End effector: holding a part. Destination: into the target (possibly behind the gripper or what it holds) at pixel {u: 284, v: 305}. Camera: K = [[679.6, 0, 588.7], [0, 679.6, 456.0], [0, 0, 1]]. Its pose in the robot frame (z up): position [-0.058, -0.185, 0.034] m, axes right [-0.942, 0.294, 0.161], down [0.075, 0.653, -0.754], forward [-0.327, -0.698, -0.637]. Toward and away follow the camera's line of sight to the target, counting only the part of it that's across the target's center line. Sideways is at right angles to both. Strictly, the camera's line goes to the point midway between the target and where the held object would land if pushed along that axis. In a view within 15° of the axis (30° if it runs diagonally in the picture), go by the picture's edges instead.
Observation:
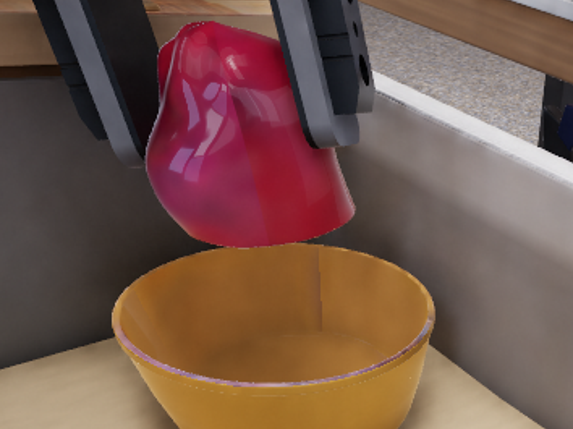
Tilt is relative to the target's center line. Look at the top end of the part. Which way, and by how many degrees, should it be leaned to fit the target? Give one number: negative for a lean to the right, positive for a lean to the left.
-5°

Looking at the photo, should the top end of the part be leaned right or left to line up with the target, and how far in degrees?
Right, 5°

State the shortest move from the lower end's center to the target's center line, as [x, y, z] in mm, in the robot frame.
[-0.9, -0.9, 0.0]

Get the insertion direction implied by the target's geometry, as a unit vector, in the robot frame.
[0.00, 0.00, -1.00]

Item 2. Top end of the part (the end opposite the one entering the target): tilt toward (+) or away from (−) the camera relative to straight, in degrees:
-3°

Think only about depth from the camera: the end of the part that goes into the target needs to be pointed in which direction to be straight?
Away from the camera

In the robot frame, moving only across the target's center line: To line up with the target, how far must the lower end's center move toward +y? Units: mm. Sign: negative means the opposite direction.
-0.9

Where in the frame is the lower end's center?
x=268, y=216

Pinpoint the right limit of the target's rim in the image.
x=425, y=299

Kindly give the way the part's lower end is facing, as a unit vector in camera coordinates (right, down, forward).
[-0.06, 0.77, 0.64]

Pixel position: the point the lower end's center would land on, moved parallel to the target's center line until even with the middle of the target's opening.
x=281, y=306

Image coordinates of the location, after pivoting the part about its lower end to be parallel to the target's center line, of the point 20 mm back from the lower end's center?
x=256, y=133
